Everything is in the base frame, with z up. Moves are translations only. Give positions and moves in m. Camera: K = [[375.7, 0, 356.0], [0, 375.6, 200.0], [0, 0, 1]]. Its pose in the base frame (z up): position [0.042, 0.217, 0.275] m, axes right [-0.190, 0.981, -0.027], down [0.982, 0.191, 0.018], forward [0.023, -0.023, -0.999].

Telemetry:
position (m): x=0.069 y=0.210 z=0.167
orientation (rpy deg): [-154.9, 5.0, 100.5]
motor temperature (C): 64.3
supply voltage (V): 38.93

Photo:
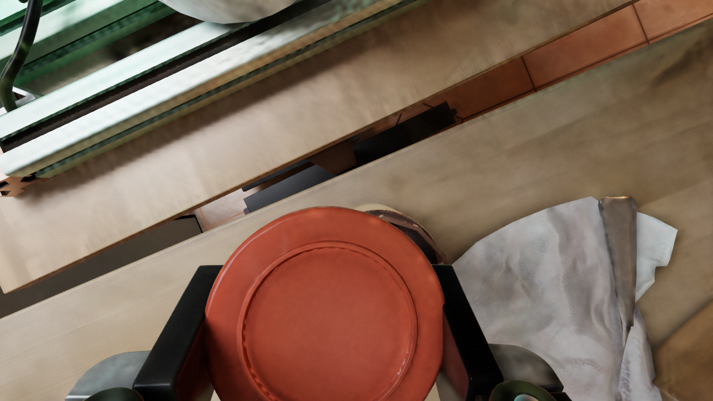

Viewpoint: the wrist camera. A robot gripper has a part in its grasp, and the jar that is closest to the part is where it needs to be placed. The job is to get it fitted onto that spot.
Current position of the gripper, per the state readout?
x=0.069 y=0.210 z=0.167
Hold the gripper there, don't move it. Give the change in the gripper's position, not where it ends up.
x=0.000 y=0.000 z=0.000
